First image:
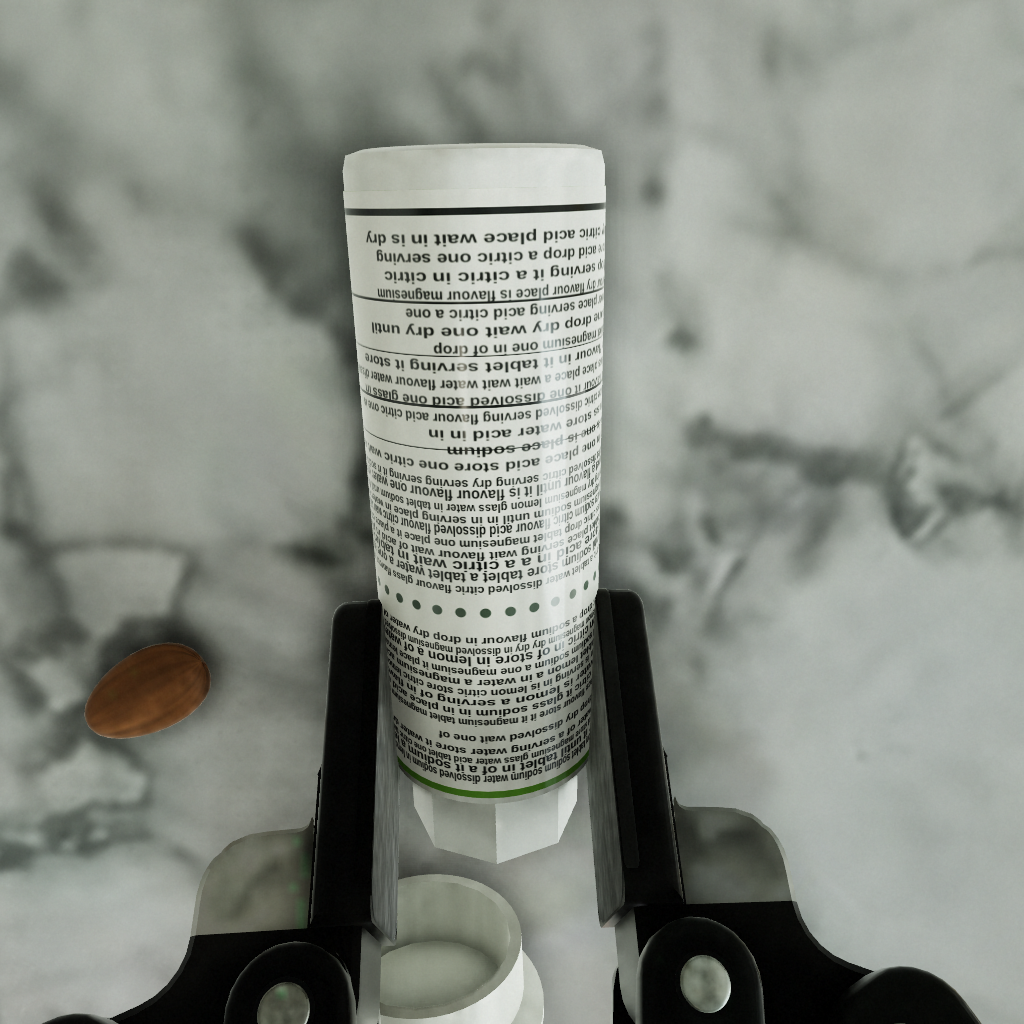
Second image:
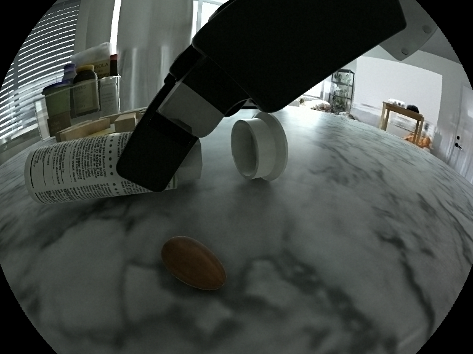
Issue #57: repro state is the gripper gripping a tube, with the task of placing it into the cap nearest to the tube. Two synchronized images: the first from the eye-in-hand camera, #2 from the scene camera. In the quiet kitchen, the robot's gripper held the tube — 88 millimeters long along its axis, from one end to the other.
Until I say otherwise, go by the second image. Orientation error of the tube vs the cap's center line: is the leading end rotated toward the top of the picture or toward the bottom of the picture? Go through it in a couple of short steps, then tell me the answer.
Leading end at (196, 155)
50 mm back along its center line: (96, 166)
If it were straight, that would be at (100, 176)
The difference has a component of 11.1 px toward the top of the picture
At about 2.11 px/mm, that's 11.1 / 2.11 = 5.3 mm
Its tail end leans asin(5.3 / 50) = 6° that way, so its leading end points toward the bottom of the picture
Final answer: Down
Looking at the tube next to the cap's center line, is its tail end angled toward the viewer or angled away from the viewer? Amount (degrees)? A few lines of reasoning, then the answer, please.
Leading end at (196, 155)
50 mm back along its center line: (96, 166)
If it were straight, that would be at (100, 176)
The difference has a component of 1.8 px toward the viewer
At about 0.73 px/mm, that's 1.8 / 0.73 = 2.5 mm
Its tail end leans asin(2.5 / 50) = 3° that way, so its leading end points away from the viewer
Final answer: Toward, 3°
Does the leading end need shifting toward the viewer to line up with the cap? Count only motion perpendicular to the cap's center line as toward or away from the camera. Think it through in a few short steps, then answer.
The second image: leading end at (196, 155), cap at (242, 149)
The first image: leading end at (495, 803), cap at (425, 938)
Let g be the gap along the axis, d the offset away from the second image's camera, and s the offset downward in the second image
s ≈ -1.1 mm
In the second image it looks 23.0 mm out along the axis: 0.9 g + 0.43 d = 23.0
In the first image it looks 11.3 mm across the axis (right is positive): 0.96 d - 0.29 s = 11.3
Solving: g = 20.1 mm, d = 11.4 mm
Final answer: Yes
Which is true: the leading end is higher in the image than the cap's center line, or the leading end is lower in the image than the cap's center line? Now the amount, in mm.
Higher, 1.1 mm
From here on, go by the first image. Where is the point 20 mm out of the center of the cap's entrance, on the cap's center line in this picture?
(419, 820)
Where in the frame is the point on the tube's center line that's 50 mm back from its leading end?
(485, 481)
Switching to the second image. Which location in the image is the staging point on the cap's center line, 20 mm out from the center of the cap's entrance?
(201, 157)
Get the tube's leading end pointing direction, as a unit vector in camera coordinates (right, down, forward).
[0.90, -0.11, 0.43]
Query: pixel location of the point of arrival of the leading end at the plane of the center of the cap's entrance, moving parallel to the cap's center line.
(233, 149)
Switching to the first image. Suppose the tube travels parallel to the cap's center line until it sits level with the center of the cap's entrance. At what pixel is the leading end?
(498, 919)
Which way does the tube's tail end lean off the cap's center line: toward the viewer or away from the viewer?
Toward
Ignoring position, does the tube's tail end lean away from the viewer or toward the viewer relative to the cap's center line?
Toward
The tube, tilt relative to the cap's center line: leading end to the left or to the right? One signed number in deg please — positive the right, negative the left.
+1
